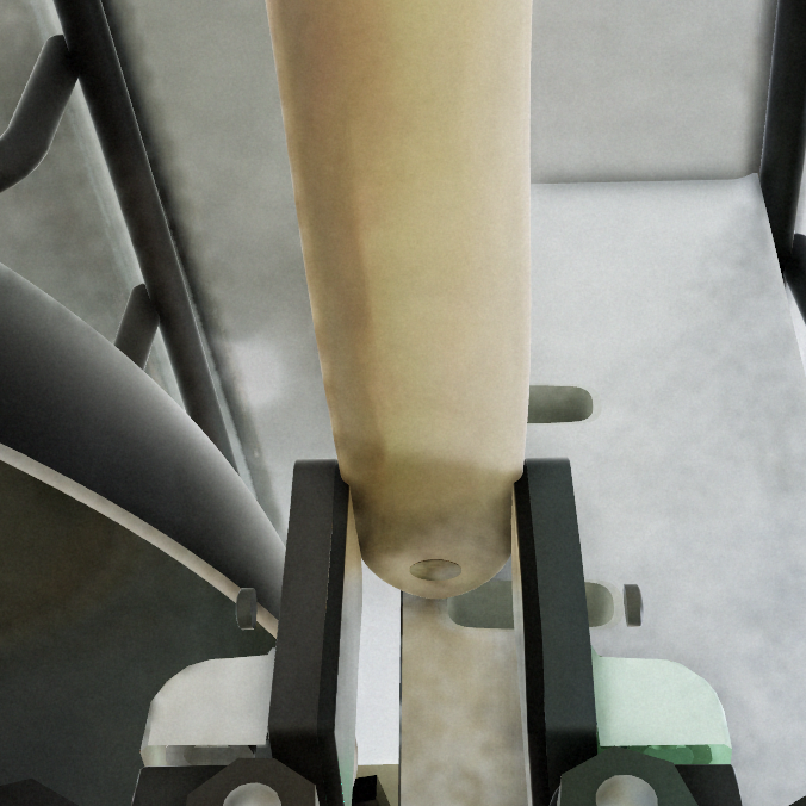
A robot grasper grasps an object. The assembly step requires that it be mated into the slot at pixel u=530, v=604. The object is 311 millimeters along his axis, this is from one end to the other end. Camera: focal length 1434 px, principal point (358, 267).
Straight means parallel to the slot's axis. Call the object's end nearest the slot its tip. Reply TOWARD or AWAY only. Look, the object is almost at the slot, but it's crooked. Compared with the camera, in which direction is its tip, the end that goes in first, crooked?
AWAY

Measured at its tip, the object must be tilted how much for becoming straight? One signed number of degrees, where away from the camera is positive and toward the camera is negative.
-9°

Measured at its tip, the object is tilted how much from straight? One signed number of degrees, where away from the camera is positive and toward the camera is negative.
+9°

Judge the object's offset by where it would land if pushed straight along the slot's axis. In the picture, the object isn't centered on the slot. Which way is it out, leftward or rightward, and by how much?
Leftward, 11.9 mm

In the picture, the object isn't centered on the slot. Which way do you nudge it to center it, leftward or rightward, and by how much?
Rightward, 11.9 mm

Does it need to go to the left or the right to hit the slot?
right

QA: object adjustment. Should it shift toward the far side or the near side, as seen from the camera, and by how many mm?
Near side, 1.5 mm

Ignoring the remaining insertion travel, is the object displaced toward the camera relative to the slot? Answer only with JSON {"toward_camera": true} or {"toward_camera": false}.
{"toward_camera": false}
